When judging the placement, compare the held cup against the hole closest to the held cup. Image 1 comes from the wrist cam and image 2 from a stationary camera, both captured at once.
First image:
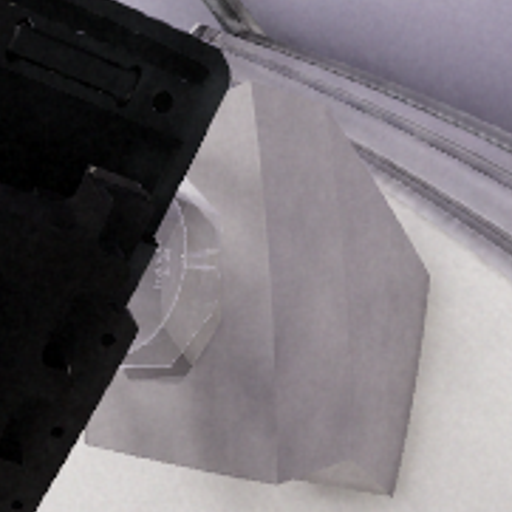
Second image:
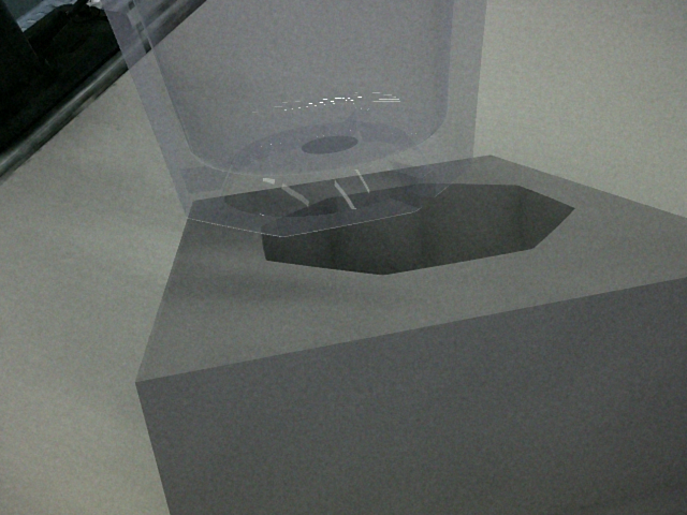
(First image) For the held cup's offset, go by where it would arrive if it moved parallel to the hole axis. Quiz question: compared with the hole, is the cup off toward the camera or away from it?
Toward it

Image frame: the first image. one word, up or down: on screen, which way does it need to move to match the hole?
down

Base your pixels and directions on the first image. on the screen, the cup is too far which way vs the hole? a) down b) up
b

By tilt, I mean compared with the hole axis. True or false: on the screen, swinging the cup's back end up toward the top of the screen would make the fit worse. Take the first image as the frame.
True
